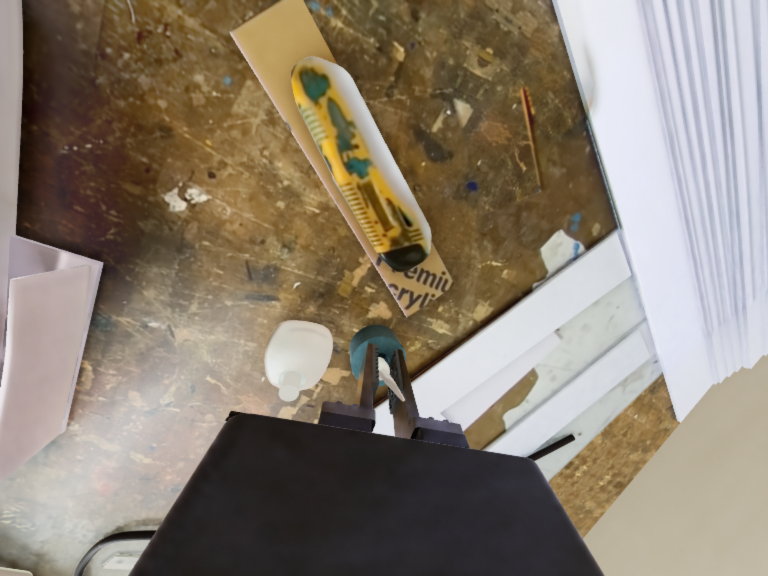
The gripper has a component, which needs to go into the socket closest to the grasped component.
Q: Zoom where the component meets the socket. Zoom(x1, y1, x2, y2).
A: zoom(320, 350, 420, 450)
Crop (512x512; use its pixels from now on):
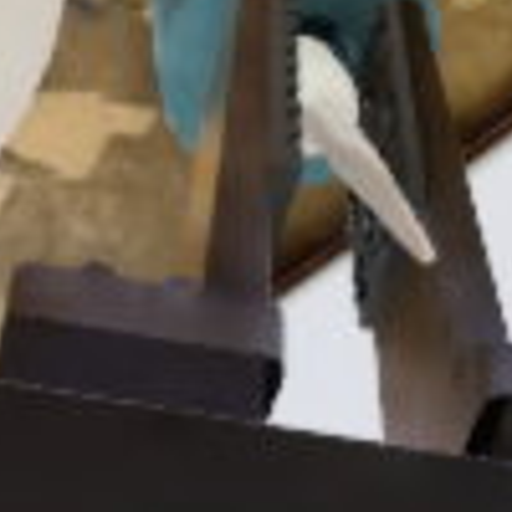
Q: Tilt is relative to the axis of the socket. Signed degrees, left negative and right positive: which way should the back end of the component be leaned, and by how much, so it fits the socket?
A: -5°
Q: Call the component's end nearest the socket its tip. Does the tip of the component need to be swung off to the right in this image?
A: Yes.
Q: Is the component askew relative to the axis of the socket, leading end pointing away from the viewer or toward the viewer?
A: away
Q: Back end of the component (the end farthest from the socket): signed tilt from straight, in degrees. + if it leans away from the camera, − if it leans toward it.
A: -20°
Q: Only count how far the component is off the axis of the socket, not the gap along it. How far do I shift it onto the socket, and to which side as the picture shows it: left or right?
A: 2 mm to the right
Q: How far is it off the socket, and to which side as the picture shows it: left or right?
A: 2 mm to the left
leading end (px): (294, 84)
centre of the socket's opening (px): (303, 64)
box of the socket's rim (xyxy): [250, 15, 356, 111]
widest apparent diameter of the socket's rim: 109 px
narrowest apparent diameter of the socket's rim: 93 px
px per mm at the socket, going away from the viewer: 5.7
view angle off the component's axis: 15°
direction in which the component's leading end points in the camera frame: [-0.18, 0.09, 0.98]
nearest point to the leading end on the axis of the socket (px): (309, 83)
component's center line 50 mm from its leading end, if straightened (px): (365, 323)
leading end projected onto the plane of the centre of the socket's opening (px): (289, 64)
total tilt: 20°
